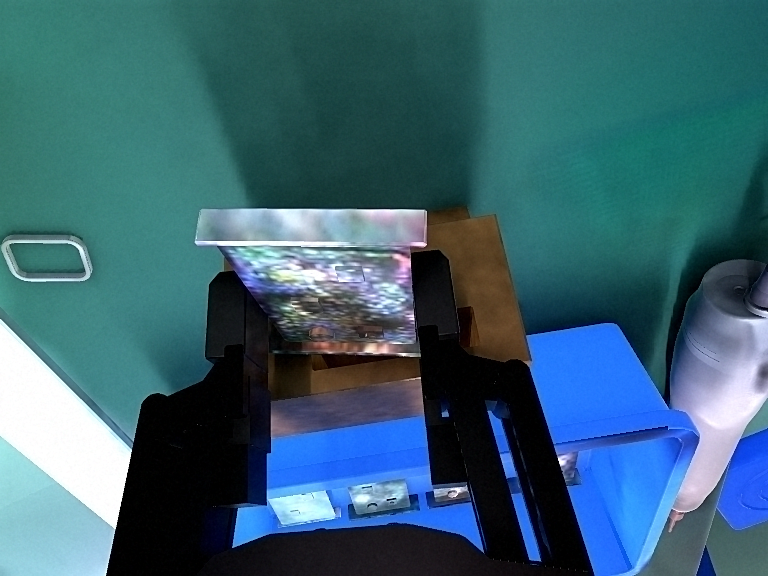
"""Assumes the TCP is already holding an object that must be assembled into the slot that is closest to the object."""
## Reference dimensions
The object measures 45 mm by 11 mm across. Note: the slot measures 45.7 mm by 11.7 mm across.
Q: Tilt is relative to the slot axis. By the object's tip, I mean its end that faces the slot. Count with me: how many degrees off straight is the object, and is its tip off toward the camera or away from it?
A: 4 degrees, away from the camera.
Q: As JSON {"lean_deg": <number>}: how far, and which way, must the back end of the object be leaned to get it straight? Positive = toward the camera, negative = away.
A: {"lean_deg": -4}
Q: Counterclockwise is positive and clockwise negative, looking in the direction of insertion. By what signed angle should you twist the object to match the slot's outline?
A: +10°
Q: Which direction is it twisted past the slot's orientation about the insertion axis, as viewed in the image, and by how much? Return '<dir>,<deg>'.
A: clockwise,10
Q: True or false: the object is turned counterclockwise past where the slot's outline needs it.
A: False
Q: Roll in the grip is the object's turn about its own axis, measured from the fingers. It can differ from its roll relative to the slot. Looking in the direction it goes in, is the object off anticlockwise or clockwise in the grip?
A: clockwise
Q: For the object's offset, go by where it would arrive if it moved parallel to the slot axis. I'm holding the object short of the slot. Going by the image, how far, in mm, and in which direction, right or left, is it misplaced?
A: 11 mm, left
